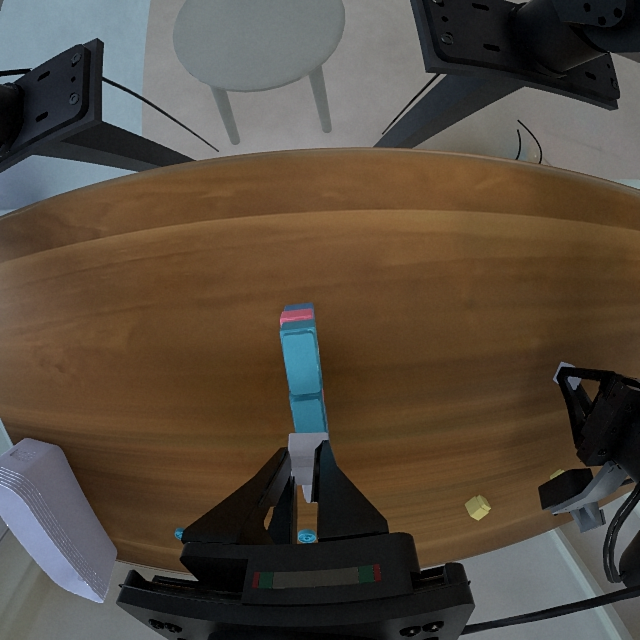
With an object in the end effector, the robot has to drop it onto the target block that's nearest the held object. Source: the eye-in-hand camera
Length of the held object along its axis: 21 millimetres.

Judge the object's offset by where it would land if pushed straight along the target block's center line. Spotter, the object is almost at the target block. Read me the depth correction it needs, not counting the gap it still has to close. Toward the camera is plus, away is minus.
-7.9 mm
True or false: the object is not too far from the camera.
True
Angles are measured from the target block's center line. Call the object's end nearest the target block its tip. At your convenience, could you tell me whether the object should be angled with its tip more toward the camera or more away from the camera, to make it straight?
Away
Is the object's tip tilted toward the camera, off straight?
Yes.
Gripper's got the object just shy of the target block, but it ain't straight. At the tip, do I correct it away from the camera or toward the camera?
Away
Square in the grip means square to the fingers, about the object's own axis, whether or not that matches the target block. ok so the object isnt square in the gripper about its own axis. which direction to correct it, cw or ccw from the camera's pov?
ccw
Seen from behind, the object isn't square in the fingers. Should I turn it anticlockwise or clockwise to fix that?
anticlockwise
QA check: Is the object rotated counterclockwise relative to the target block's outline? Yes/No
No
